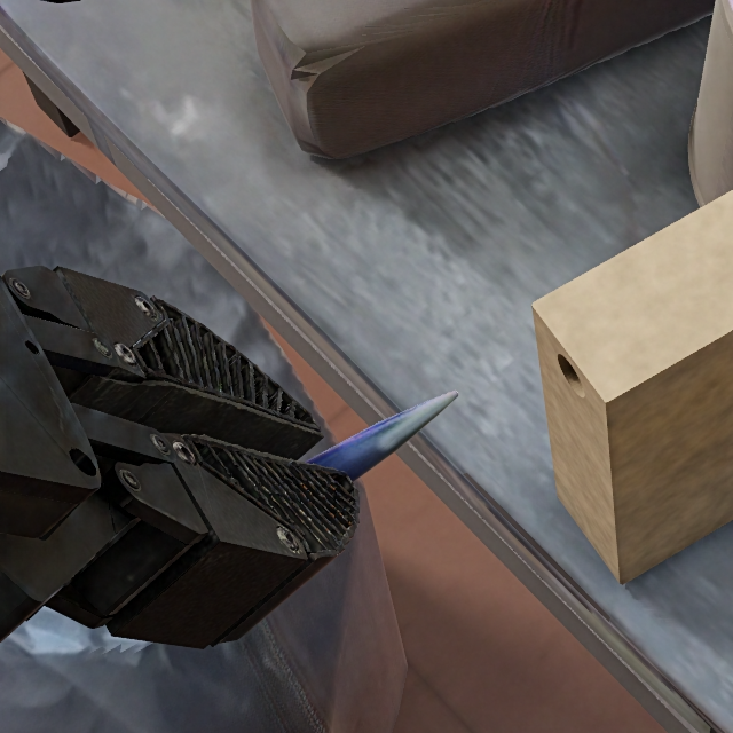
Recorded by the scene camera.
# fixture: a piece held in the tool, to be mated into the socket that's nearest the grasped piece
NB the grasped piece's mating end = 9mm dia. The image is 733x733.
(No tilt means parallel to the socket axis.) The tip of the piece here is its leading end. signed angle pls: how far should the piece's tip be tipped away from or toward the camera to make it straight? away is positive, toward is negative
+5°
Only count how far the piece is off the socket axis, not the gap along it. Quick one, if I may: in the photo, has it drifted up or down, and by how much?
Up, 8.5 mm
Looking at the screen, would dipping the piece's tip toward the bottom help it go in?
Yes
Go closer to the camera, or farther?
Closer.
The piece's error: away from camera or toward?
Away from the camera.
